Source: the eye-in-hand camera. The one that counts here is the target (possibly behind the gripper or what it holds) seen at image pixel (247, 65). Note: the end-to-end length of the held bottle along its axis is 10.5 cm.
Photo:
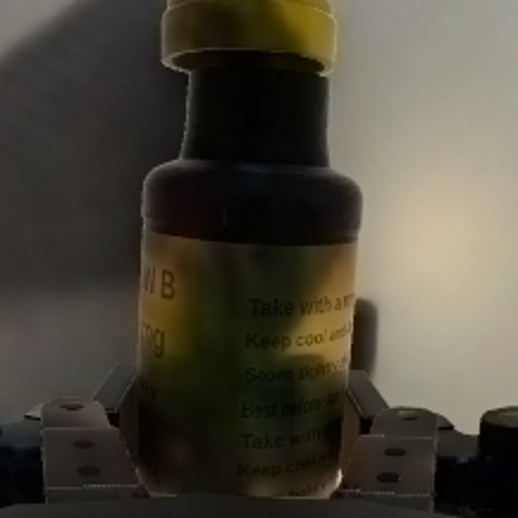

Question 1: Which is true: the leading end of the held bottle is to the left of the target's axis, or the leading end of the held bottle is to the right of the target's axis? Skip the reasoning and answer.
Right
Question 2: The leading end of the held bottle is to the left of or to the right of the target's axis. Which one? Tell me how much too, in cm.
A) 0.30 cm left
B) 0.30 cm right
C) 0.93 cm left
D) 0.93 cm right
B
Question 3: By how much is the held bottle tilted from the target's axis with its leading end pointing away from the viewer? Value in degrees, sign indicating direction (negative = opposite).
-1
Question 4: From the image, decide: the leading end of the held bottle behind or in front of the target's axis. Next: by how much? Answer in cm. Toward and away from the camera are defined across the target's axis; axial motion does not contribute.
Hard to tell from this view: probably between 1.50 cm in front and 0.20 cm in front. I'd look again from closer, or from another side.
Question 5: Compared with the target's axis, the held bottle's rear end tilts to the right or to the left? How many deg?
1 deg left
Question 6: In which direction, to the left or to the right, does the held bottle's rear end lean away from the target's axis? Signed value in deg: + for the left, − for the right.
1
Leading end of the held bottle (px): (260, 78)
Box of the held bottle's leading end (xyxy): [189, 66, 330, 87]
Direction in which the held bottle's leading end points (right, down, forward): [0.06, -1.00, 0.04]
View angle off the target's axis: 79 deg
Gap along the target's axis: 0.37 cm
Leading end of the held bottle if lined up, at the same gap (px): (247, 80)
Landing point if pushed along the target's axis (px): (260, 62)
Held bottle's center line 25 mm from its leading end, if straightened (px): (255, 188)
